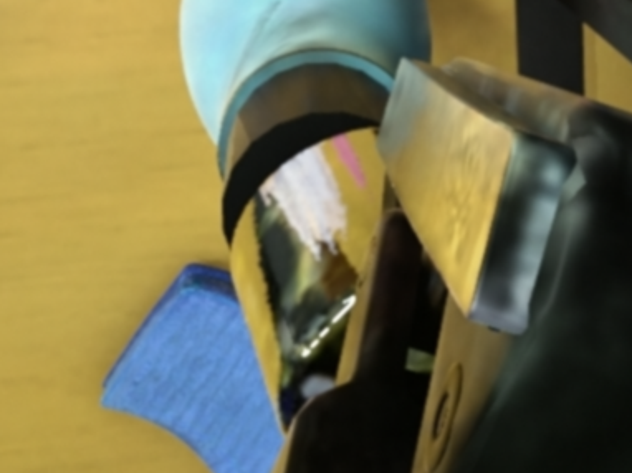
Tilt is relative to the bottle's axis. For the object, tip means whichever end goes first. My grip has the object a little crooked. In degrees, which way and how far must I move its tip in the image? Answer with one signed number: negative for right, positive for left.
-11°
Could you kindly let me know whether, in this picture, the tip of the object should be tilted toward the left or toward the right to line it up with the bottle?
The tip should be tilted toward the right.
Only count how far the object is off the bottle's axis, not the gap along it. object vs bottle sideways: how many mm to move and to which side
4.3 mm, left
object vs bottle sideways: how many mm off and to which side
4.3 mm, right
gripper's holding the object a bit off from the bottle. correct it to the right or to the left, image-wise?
to the left
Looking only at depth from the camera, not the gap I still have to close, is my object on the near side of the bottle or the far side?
It's on the near side.
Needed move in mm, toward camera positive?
-0.7 mm
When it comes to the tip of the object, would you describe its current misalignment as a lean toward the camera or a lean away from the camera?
Toward
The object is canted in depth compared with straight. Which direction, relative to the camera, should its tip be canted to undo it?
Away from the camera
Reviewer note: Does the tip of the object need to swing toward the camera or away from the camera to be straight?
The tip needs to swing 18° away from the camera.
